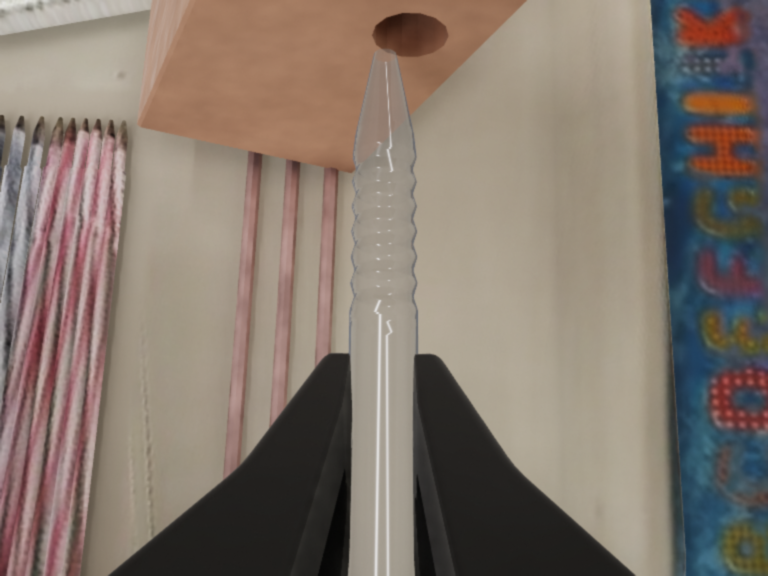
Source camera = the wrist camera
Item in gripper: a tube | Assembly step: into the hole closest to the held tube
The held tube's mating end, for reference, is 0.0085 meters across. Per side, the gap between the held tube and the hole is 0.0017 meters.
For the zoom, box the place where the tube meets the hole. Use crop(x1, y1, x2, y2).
crop(250, 0, 510, 260)
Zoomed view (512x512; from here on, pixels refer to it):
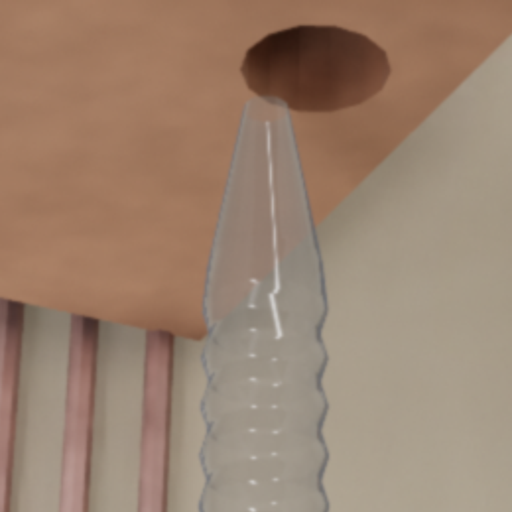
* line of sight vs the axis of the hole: 56 degrees
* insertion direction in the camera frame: [0.02, -0.95, 0.31]
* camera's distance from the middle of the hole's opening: 14.5 cm
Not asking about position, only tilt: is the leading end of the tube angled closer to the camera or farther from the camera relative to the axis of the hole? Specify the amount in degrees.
farther, 2 degrees
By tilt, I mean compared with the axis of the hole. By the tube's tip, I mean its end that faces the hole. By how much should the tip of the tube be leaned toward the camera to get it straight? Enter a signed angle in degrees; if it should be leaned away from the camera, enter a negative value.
2°
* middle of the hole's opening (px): (315, 70)
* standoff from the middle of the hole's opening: 2.5 mm
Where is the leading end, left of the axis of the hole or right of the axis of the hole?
left
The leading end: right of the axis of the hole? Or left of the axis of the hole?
left
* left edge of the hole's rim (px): (240, 69)
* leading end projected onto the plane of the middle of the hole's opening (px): (266, 81)
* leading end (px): (266, 108)
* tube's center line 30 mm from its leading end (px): (264, 455)
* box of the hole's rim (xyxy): [241, 25, 390, 111]
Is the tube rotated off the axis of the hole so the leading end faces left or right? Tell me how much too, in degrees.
left, 1 degree
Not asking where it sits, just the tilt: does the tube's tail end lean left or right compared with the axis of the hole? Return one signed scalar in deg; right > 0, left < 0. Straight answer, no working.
1
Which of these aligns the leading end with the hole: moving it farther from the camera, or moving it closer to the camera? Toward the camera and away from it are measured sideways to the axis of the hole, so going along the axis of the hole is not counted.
closer
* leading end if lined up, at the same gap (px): (315, 97)
